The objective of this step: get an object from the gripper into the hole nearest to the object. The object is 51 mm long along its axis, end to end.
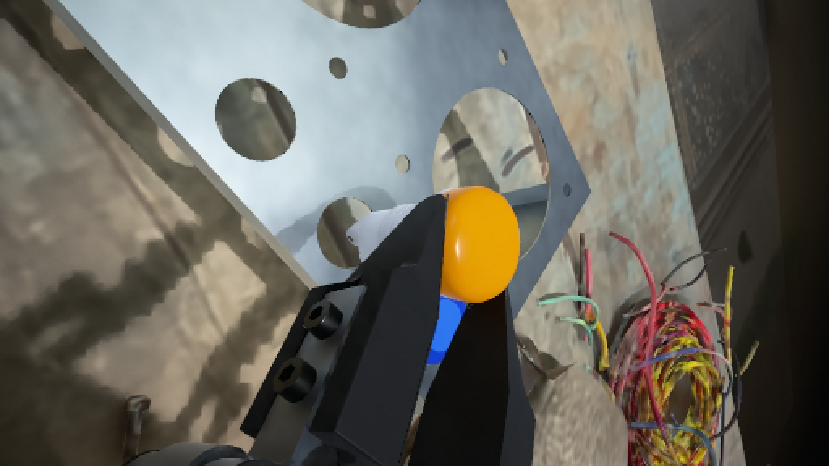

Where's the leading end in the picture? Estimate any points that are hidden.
(365, 239)

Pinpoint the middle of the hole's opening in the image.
(349, 232)

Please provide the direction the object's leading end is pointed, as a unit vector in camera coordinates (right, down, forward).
[-0.66, -0.01, 0.75]

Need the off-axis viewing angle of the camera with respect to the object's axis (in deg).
34.9°

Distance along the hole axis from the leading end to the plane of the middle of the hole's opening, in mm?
0.4 mm

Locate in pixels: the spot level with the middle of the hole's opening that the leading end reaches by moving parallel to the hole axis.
(365, 239)

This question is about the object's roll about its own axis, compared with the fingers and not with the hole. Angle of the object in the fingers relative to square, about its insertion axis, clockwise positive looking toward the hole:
+12.4°

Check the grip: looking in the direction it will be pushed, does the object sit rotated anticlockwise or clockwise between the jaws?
It sits rotated clockwise between the jaws.

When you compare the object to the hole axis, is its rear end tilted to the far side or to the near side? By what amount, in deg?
Far side, 1.1°

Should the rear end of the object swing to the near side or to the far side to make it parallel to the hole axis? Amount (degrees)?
Near side, 1.1°

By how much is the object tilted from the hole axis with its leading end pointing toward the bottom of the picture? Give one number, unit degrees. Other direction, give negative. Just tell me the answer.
+0.4

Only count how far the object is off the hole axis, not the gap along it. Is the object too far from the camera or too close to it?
Too far from the camera, by 5.8 mm.

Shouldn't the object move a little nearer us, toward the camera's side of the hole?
Yes
